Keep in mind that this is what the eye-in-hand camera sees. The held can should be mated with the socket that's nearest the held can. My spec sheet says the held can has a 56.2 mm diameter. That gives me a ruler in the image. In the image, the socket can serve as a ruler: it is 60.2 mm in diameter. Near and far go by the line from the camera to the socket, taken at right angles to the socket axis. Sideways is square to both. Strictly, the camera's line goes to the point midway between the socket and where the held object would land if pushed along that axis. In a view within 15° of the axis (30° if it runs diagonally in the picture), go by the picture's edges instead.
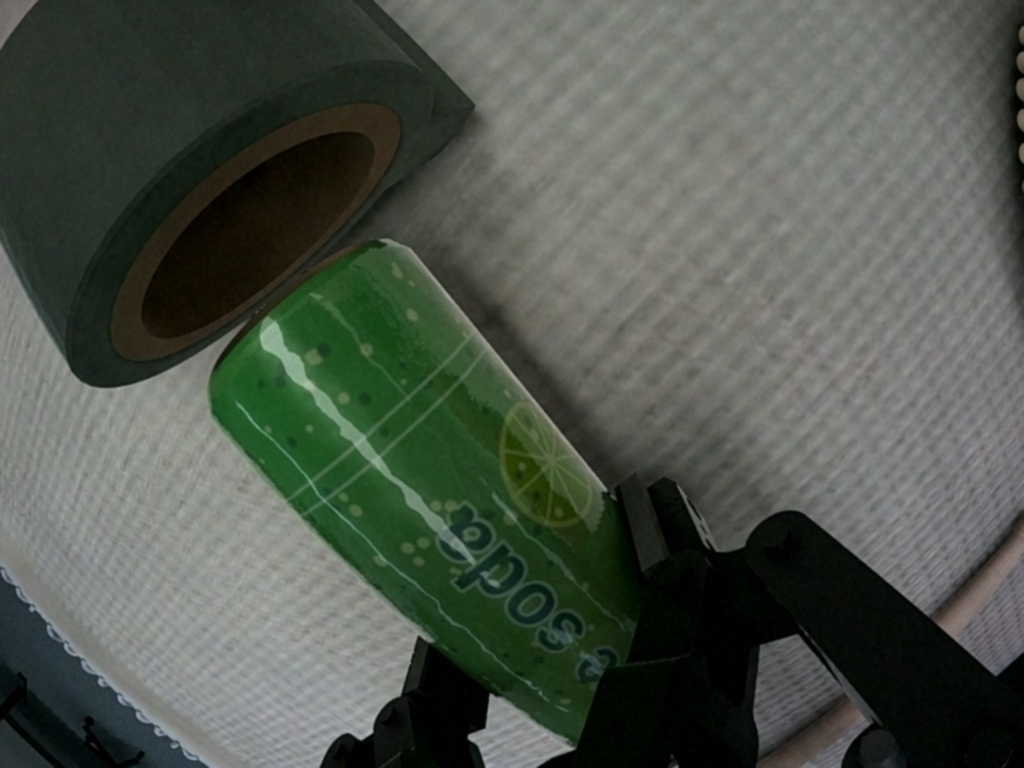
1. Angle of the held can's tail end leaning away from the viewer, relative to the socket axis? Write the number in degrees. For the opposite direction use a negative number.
1
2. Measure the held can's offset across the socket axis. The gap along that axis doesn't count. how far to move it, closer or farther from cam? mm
closer, 7.0 mm
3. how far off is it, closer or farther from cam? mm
farther, 7.0 mm
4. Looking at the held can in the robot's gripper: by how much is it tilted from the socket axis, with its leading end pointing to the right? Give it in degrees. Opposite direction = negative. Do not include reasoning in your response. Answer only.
1
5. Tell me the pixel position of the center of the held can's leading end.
(292, 311)
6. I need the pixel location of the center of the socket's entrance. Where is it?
(262, 240)
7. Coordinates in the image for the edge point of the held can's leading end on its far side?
(304, 323)
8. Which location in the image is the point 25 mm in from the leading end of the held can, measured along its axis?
(365, 399)
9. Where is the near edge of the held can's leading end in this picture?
(274, 293)
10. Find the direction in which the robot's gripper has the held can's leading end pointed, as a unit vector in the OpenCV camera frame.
[-0.62, -0.76, -0.20]
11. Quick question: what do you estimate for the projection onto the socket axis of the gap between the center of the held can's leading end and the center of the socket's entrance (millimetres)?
14.6
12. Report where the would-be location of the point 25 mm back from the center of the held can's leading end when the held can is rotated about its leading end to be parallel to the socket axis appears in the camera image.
(367, 398)
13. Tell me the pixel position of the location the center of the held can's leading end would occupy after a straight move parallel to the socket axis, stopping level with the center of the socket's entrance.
(252, 262)
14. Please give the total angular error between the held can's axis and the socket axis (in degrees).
1
